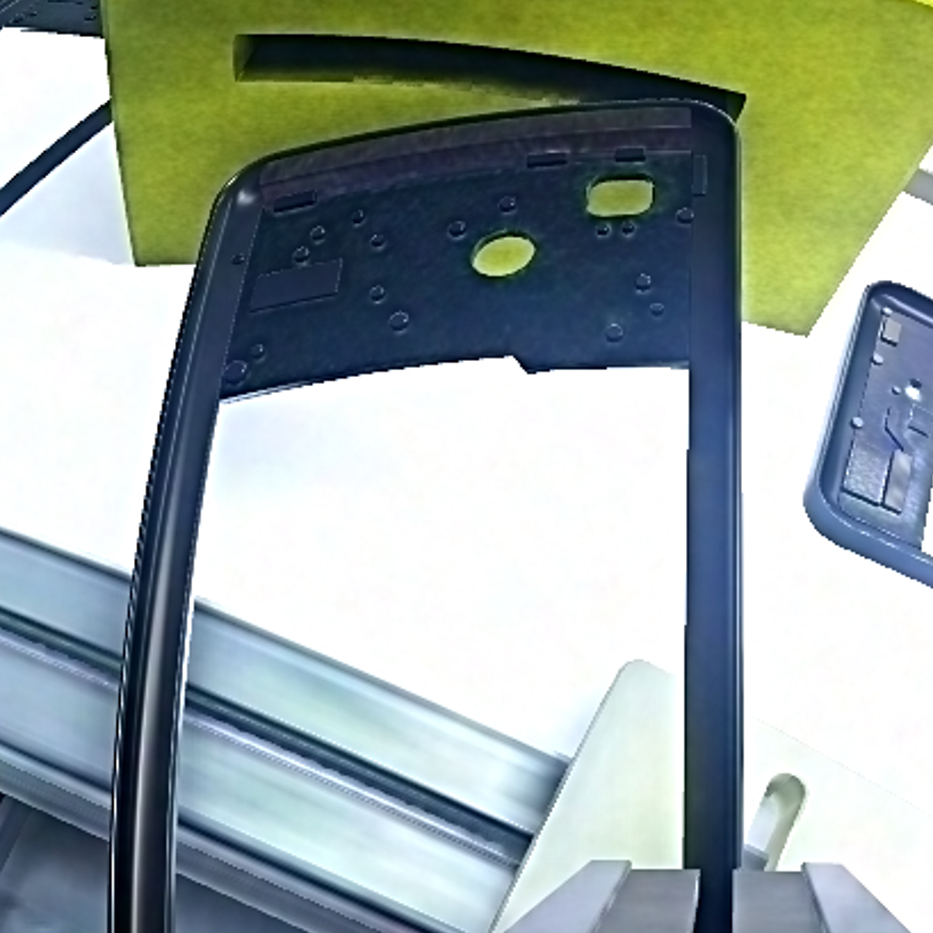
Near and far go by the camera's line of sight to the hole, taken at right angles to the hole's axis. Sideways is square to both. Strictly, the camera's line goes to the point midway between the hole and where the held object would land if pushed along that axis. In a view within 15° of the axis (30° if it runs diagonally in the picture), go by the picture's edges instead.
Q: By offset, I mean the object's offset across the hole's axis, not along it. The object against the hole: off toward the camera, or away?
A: away

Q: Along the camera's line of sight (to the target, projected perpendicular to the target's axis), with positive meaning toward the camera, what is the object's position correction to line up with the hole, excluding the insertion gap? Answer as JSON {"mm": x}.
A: {"mm": 1.8}

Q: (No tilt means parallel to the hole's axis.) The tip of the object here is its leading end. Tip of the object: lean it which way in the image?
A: Right

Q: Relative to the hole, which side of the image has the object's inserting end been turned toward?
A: Left

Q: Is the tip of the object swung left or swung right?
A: It's swung left.

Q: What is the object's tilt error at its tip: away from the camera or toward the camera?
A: The tip is off by 9.6° toward the camera.

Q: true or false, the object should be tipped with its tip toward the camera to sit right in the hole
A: false

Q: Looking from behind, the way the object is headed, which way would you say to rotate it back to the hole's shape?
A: Clockwise.

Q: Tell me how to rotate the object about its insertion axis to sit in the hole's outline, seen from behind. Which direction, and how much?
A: Clockwise, 19.1 degrees
